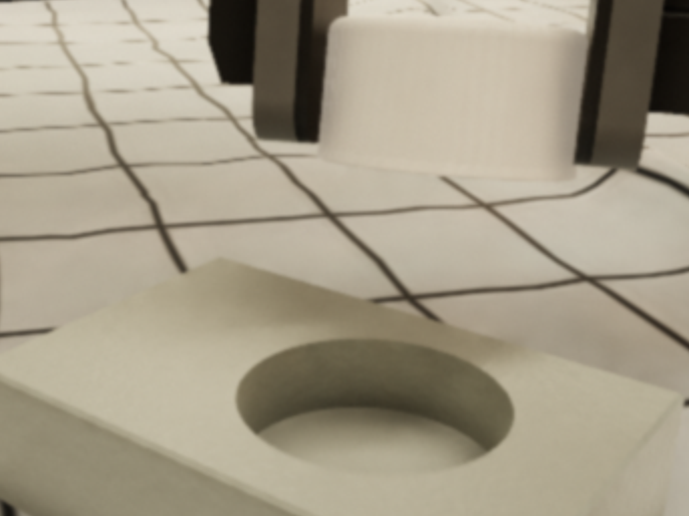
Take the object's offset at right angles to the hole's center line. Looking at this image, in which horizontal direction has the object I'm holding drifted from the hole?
To the right.
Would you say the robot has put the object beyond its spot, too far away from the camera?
Yes
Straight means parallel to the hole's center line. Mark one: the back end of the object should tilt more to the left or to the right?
left
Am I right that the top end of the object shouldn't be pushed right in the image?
Yes
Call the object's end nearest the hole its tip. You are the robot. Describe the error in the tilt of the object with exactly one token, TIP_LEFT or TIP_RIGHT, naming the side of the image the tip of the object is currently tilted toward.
TIP_LEFT
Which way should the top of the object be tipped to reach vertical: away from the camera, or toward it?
toward
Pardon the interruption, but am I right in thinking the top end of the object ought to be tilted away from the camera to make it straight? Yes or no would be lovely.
No
